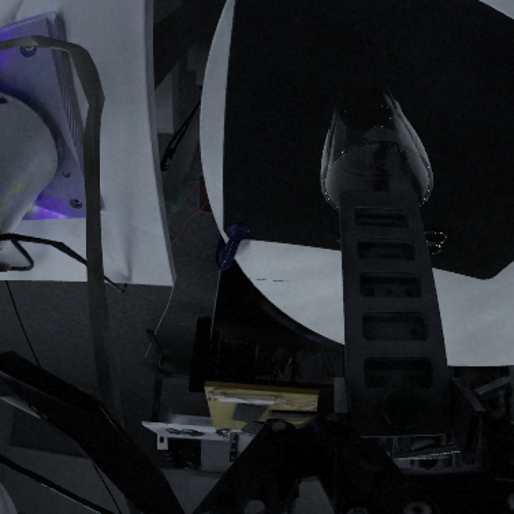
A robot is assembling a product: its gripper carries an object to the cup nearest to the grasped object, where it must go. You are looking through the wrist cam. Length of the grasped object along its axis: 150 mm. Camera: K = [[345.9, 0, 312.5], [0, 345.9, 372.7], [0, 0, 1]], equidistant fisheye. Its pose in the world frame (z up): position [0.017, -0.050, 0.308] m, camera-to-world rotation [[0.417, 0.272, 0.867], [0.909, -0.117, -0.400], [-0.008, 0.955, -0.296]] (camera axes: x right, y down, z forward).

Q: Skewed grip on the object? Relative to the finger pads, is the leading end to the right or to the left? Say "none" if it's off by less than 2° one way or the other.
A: none

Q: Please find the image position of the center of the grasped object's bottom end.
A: (377, 192)

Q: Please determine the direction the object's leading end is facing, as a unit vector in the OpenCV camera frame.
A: [0.01, -0.95, 0.31]

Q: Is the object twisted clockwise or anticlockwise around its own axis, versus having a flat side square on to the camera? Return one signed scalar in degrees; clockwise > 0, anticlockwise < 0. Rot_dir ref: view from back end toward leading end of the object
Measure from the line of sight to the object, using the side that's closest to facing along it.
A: 14.3

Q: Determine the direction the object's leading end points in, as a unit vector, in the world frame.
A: [0.01, -0.01, -1.00]

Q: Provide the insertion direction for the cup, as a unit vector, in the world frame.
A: [0.00, 0.00, -1.00]

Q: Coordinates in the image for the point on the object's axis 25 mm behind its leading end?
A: (381, 220)

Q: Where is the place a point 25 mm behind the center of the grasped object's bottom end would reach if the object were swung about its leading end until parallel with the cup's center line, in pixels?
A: (381, 220)

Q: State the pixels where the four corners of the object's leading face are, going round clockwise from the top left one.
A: (343, 188), (410, 192), (409, 197), (343, 193)

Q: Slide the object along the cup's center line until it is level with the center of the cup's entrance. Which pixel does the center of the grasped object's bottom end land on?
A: (374, 176)

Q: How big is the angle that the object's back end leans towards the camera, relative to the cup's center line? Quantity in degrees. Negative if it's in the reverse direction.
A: 0.9

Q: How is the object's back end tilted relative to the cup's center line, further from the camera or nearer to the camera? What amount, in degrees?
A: 0.9° nearer

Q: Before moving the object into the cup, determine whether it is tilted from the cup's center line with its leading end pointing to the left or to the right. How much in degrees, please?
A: 0.4° left

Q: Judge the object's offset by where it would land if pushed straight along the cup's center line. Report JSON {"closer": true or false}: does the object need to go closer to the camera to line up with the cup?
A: {"closer": false}

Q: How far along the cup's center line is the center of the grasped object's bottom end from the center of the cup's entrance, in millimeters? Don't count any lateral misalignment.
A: 17.1 mm

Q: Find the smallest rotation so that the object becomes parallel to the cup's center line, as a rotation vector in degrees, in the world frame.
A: [1, 1, 0]

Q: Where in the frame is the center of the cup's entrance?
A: (377, 185)
